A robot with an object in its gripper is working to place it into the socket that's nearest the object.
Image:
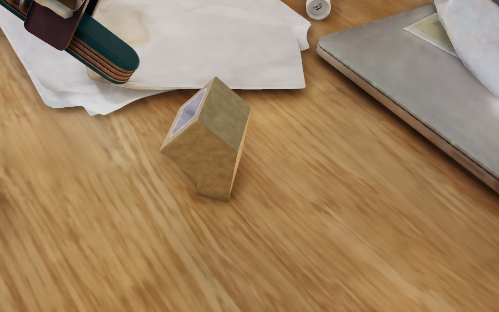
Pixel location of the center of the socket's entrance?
[188, 111]
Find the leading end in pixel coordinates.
[133, 73]
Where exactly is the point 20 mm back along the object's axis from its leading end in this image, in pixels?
[101, 50]
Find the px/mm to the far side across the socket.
0.4
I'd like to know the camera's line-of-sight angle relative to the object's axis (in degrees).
87.3
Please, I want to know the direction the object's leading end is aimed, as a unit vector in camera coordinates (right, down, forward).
[0.77, 0.56, 0.32]
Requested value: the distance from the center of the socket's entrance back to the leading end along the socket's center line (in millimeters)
31.9
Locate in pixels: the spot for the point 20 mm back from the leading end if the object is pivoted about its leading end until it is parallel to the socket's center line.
[103, 48]
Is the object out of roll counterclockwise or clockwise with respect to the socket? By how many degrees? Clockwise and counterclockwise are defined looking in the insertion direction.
5.3° counterclockwise
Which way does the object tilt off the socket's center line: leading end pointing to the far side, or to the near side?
near side
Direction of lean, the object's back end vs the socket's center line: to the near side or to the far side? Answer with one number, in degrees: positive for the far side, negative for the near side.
2.7
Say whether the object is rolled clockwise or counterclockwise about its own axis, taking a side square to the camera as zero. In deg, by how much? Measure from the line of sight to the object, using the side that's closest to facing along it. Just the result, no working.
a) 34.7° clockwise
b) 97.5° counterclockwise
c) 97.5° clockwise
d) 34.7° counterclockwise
a
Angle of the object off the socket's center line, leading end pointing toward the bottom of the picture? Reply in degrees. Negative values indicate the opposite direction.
-3.3
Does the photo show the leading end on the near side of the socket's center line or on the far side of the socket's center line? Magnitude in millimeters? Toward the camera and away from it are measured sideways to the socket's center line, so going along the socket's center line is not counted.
Unclear from this view: probably between 13.0 mm to the far side and 23.0 mm to the far side. I'd look again from closer, or from another side.
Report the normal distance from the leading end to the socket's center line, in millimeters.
21.5
